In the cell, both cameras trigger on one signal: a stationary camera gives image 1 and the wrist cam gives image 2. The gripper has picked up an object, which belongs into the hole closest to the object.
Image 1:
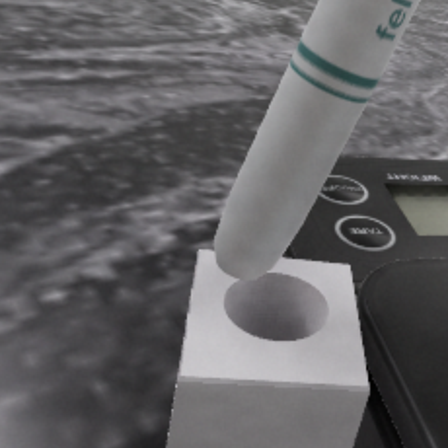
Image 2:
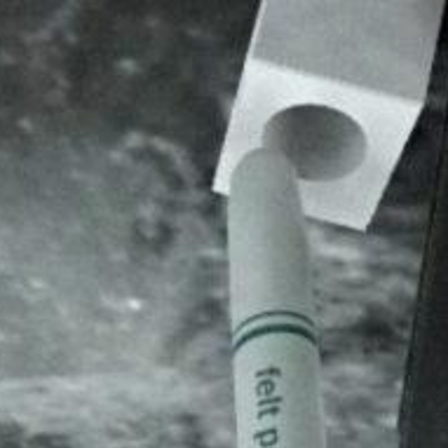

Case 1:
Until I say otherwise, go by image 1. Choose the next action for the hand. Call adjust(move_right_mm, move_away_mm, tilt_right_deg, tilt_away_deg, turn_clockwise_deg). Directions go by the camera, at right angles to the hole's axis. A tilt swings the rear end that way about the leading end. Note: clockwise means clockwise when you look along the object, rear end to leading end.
adjust(6.5, 0.6, -13, -5, 0)
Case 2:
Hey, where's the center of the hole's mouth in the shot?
(277,304)
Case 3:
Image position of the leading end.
(236,269)
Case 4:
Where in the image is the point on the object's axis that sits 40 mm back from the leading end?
(366,7)
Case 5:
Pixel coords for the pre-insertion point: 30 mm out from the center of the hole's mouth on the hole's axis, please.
(319,115)
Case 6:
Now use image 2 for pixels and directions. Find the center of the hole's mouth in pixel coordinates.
(314,143)
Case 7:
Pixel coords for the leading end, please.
(261,160)
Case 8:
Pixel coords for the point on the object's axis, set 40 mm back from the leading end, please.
(279,402)
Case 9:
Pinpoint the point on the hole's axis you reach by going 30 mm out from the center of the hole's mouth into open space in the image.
(272,318)
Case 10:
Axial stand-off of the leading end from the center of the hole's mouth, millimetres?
5.3 mm
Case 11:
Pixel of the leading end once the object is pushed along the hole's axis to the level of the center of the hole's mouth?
(269,131)
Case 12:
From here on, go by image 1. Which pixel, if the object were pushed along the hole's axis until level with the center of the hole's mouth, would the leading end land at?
(230,300)
